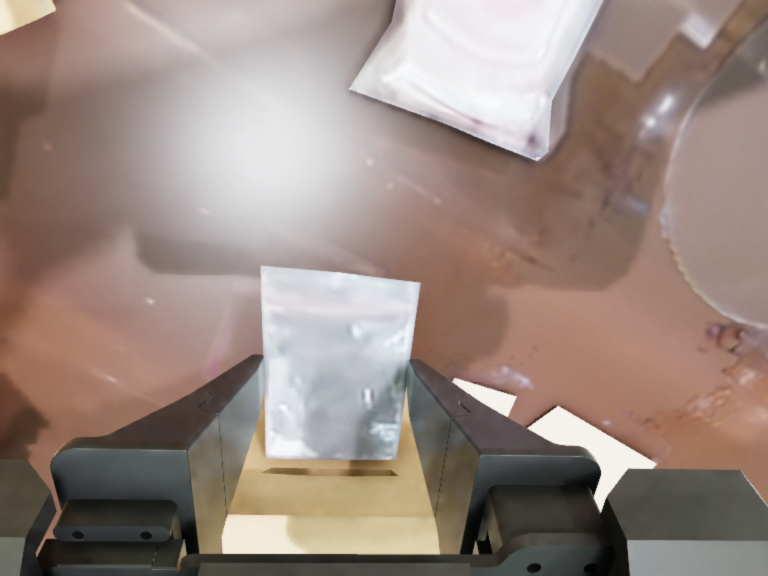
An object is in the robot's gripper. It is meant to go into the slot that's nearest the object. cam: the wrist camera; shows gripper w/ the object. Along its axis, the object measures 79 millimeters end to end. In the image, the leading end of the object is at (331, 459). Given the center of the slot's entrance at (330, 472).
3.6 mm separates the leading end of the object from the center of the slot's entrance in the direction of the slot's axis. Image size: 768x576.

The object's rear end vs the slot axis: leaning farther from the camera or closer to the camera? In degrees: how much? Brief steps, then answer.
If it were straight, the object would be seen about 45° from end-on
It's seen about 45° from end-on
Its rear end leans 45 - 45 = 0°
Answer: 0°

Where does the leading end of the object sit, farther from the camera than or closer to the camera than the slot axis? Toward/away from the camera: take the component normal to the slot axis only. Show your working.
Leading end at (331, 459), slot at (330, 472)
Gap along the axis ≈ 3.6 mm
Pushed straight in, it lands at (331, 466)
Its miss has a component of 6.2 px farther from the camera
Scale that way ≈ 2.03 px/mm
Offset = 6.2 / 2.03 = 3.1 mm
Answer: farther

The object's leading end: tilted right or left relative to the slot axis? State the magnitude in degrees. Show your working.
Leading end at (331, 459)
50 mm back along its center line: (334, 346)
If it were straight, that would be at (337, 346)
The difference has a component of 2.9 px left
At about 3.06 px/mm, that's 2.9 / 3.06 = 0.9 mm
Its rear end leans asin(0.9 / 50) = 1° that way, so its leading end points right
Answer: right, 1°
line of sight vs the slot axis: 44°
